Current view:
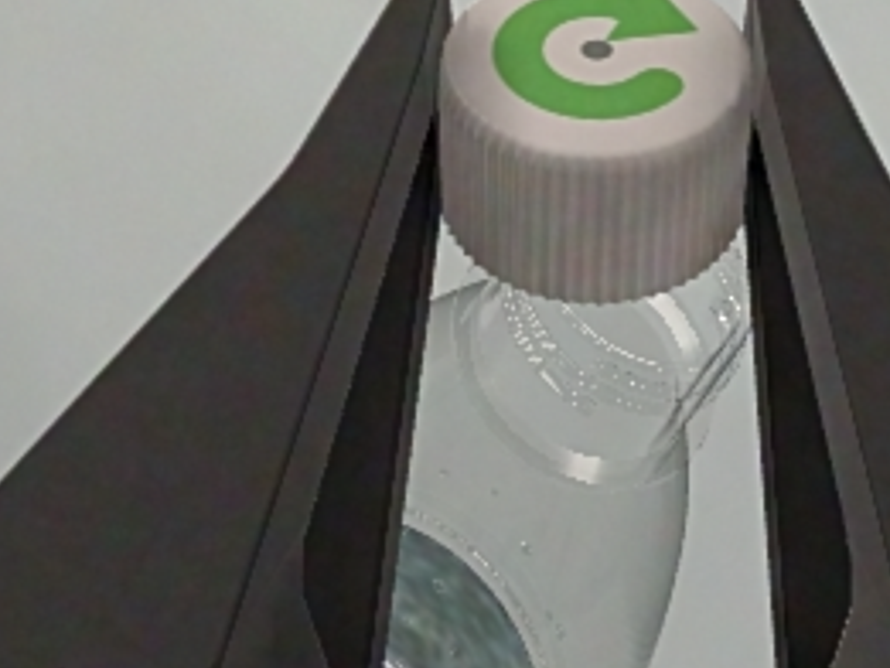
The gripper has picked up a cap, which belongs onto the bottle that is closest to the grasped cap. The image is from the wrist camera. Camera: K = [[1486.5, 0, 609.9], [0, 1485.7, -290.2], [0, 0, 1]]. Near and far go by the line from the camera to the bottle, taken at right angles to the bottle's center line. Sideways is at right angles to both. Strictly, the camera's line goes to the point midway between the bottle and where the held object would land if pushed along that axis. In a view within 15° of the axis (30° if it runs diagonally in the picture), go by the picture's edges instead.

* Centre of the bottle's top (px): [643, 259]
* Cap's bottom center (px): [593, 184]
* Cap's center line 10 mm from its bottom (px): [595, 106]

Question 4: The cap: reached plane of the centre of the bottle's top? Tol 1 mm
No
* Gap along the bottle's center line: 13.3 mm
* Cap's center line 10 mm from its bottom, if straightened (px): [631, 117]
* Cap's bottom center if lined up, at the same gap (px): [693, 179]

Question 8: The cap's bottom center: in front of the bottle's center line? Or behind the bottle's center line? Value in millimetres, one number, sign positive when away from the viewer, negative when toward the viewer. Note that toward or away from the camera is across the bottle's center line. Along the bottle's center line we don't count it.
-9.1

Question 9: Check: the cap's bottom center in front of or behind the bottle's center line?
In front

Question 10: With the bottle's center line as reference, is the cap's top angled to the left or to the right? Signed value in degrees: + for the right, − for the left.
-21

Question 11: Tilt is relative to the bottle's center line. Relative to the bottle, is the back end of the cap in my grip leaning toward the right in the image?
No
